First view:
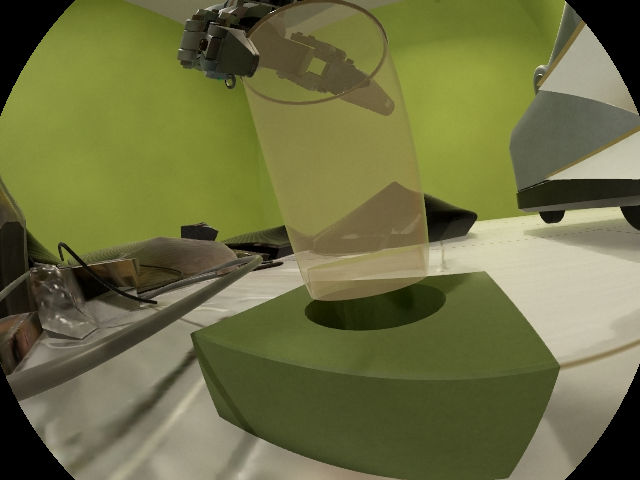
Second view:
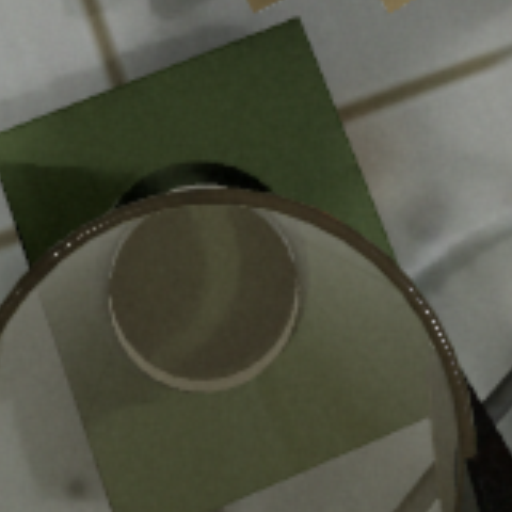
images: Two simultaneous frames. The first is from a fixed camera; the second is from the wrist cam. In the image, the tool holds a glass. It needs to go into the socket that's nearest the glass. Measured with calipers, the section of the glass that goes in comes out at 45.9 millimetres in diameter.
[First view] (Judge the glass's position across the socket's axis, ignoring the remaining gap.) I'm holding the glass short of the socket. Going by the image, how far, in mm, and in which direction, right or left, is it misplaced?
1 mm, left

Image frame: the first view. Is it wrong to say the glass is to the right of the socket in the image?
Yes

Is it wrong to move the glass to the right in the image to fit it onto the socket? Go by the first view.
No

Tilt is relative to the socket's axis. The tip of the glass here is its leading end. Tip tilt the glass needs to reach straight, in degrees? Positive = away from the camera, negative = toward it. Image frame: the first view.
+3.9°

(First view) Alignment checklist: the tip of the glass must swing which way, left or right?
left
